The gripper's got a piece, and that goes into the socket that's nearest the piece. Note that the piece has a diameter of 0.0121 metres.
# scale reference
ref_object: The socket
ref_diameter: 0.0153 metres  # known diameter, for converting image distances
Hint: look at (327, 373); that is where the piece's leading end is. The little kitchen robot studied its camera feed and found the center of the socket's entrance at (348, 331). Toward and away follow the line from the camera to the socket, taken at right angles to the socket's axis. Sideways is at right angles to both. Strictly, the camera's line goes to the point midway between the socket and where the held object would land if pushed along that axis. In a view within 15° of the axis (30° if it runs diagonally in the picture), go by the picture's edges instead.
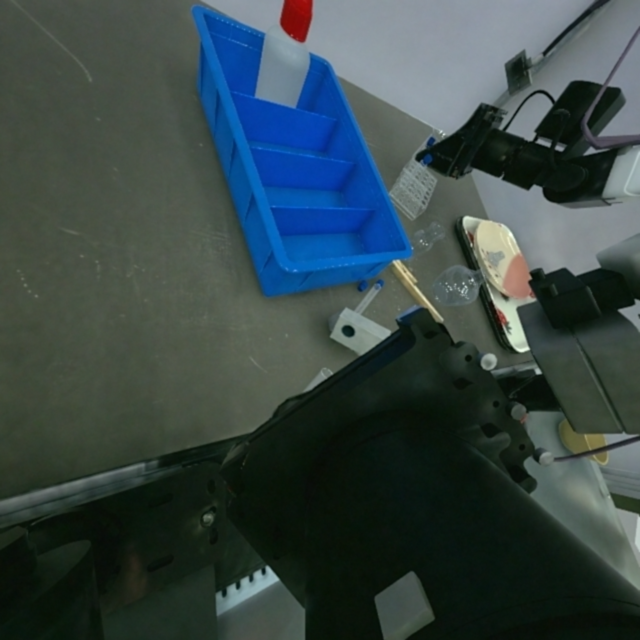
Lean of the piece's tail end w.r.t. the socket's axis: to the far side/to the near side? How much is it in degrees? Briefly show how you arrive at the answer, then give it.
Leading end at (327, 373)
10 mm back along its center line: (321, 380)
If it were straight, that would be at (322, 380)
The difference has a component of 0.9 px to the far side
At about 0.77 px/mm, that's 0.9 / 0.77 = 1.2 mm
Its tail end leans asin(1.2 / 10) = 7° that way, so its leading end points to the near side
Answer: far side, 7 degrees
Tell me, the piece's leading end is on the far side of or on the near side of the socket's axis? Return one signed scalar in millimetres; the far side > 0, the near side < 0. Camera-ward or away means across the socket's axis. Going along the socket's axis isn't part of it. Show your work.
Leading end at (327, 373), socket at (348, 331)
Gap along the axis ≈ 78.2 mm
Pushed straight in, it lands at (352, 330)
Its miss has a component of 2.6 px to the near side
Scale that way ≈ 0.69 px/mm
Offset = 2.6 / 0.69 = 3.8 mm
Answer: -3.8
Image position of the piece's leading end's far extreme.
(325, 376)
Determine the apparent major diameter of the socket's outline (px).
13 px
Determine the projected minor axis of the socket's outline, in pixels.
10 px
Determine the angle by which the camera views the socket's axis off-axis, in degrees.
36 degrees
